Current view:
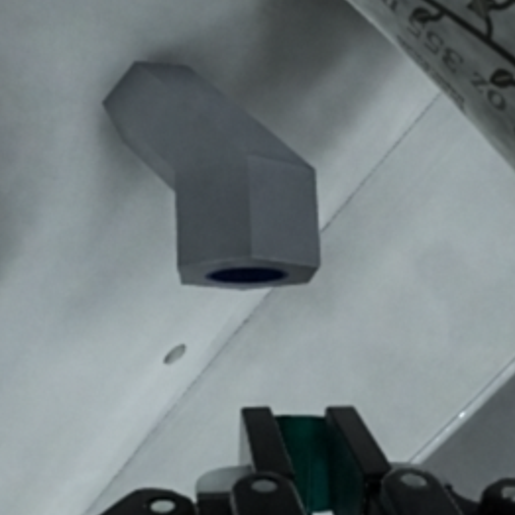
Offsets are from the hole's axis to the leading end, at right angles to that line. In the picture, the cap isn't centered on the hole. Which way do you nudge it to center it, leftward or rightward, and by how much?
Leftward, 12 mm
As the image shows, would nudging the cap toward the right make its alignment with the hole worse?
Yes
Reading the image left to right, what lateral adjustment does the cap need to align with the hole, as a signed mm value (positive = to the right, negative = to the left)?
-12 mm
